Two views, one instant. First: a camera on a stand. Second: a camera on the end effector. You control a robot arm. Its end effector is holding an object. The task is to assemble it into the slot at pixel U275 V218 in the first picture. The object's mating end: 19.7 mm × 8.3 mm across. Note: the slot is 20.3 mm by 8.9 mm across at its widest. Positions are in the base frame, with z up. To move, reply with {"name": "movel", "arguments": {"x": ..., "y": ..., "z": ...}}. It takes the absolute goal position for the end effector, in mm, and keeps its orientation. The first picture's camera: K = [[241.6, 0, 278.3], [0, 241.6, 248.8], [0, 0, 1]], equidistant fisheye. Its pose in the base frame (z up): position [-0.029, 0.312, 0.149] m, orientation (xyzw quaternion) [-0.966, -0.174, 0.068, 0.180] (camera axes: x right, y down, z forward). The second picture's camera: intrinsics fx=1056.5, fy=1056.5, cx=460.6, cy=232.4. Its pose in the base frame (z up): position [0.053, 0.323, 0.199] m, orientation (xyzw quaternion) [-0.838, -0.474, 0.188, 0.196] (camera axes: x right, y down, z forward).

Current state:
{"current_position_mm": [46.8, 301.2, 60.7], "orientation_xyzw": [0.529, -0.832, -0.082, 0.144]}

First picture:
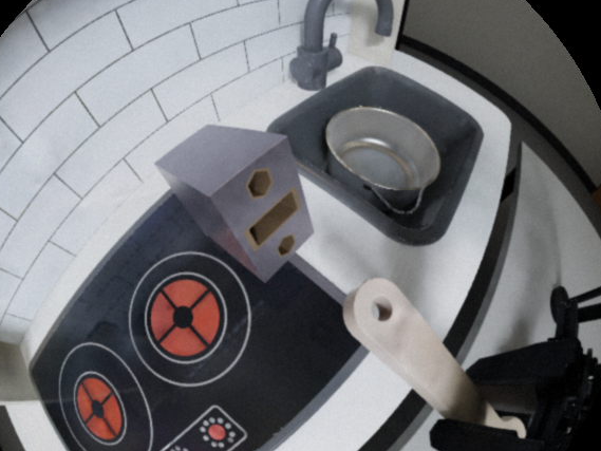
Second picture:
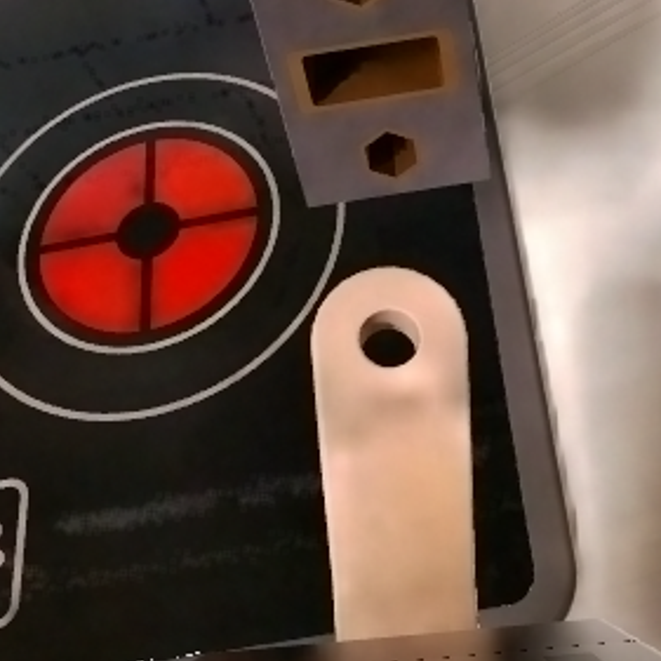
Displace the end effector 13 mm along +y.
{"name": "movel", "arguments": {"x": 46.8, "y": 314.2, "z": 60.7}}
